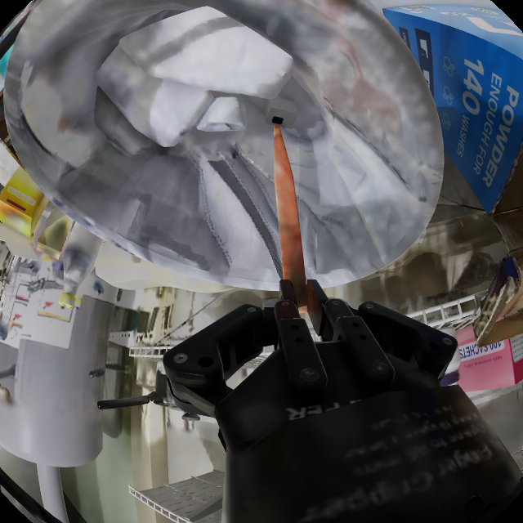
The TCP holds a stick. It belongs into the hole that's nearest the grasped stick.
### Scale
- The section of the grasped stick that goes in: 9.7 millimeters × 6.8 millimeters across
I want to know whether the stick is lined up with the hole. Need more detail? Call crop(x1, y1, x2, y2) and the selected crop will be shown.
crop(240, 80, 340, 180)
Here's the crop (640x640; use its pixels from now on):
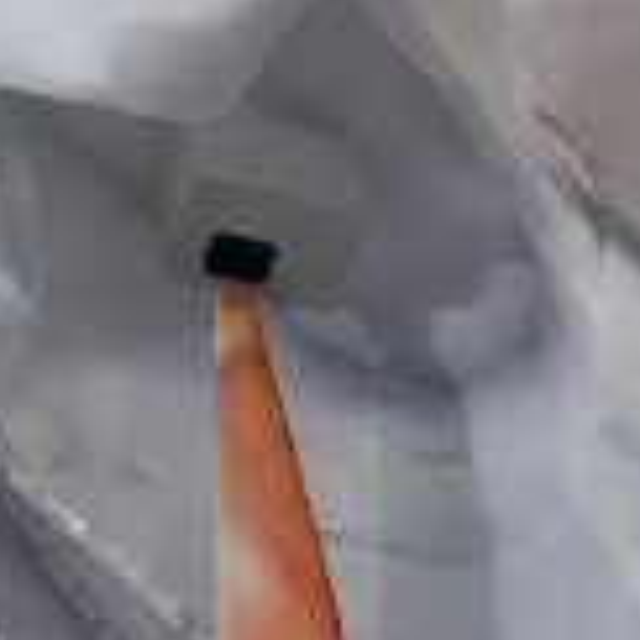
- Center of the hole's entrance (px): (239, 258)
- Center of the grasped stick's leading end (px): (232, 296)
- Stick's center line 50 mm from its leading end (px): (257, 476)
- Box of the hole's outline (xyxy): [202, 232, 276, 284]
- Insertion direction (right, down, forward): [-0.02, -0.88, 0.48]
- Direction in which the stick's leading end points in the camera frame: [-0.04, -0.93, 0.37]
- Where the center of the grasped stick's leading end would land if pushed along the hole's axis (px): (226, 259)
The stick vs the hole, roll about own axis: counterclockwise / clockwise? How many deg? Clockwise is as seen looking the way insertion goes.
Unclear from this view: probably between 1° clockwise and 27° counterclockwise. A closer look or another angle would help.
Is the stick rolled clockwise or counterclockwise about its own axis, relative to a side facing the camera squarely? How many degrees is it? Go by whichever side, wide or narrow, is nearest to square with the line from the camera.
Unclear from this view: somewhere between 10° clockwise and 19° counterclockwise. I'd look again from closer, or from another side.
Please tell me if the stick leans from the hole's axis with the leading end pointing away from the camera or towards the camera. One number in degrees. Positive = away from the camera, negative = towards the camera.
-7
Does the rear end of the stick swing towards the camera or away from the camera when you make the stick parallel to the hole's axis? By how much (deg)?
Towards, 7°
